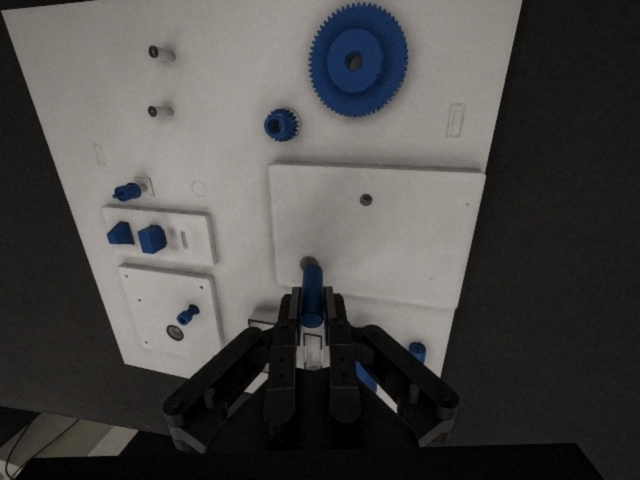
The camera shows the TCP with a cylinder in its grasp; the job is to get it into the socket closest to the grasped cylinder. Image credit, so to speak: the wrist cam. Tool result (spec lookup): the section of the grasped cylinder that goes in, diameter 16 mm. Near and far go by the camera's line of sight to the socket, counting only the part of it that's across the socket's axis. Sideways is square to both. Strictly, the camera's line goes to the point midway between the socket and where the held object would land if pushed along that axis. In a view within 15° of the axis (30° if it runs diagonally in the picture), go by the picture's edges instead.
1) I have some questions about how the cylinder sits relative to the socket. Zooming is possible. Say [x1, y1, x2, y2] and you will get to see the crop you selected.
[230, 220, 350, 340]
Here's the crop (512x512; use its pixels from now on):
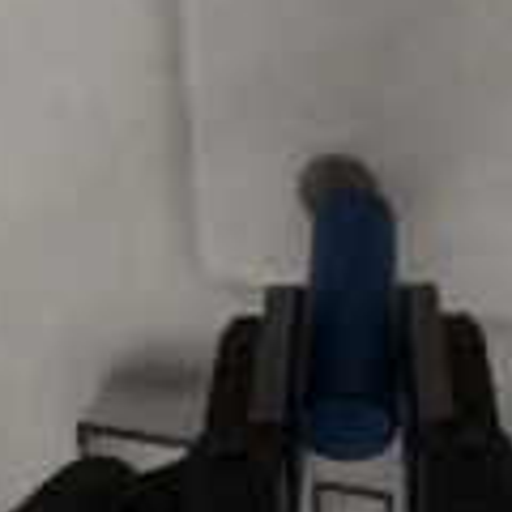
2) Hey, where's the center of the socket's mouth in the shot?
(339,193)
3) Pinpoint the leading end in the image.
(353,220)
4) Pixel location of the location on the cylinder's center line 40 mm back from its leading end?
(350,382)
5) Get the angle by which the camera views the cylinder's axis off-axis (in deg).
41°
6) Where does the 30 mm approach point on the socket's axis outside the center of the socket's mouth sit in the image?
(291,272)
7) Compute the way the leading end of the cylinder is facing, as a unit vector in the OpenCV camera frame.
[0.00, -0.57, 0.82]
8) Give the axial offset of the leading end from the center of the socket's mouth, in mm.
9.4 mm
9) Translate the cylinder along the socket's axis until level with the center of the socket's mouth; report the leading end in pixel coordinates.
(366,197)
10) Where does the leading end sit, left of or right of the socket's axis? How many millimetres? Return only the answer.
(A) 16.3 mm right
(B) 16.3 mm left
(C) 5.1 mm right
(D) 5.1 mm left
C
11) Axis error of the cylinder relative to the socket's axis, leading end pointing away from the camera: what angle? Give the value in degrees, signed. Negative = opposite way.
-4
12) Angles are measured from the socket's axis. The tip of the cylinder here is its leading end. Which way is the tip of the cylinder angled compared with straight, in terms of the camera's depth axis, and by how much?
Toward the camera, 4°
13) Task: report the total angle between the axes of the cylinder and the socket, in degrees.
18°
